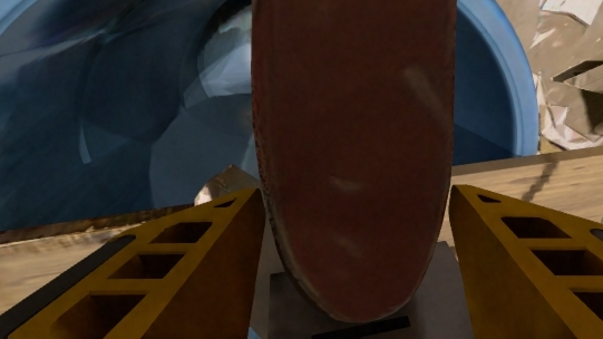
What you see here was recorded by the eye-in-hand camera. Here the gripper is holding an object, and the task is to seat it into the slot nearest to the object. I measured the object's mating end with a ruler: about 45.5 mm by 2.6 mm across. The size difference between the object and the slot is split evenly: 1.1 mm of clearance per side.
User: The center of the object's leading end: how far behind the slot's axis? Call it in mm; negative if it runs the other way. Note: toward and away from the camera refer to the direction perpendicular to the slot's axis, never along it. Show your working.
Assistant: Leading end at [354, 319], slot at [361, 330]
Gap along the axis ≈ 12.2 mm
Pushed straight in, it lands at [354, 334]
Its miss has a component of 4.6 px toward the viewer
Scale that way ≈ 2.47 px/mm
Offset = 4.6 / 2.47 = 1.9 mm
Answer: -1.9

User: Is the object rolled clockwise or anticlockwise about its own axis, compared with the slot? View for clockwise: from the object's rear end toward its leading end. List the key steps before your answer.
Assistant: Across its leading end, its midline runs from [340, 319] to [369, 319]
Matched to the slot, that would run from [340, 322] to [369, 316]
So it's rolled about 12° clockwise
Answer: Clockwise

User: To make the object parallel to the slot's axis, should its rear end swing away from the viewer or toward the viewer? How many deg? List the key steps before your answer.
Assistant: Leading end at [354, 319]
50 mm back along its center line: [355, 249]
If it were straight, that would be at [356, 241]
The difference has a component of 8.4 px toward the viewer
At about 2.39 px/mm, that's 8.4 / 2.39 = 3.5 mm
Its rear end leans asin(3.5 / 50) = 4° that way, so its leading end points away from the viewer
Answer: Away, 4°
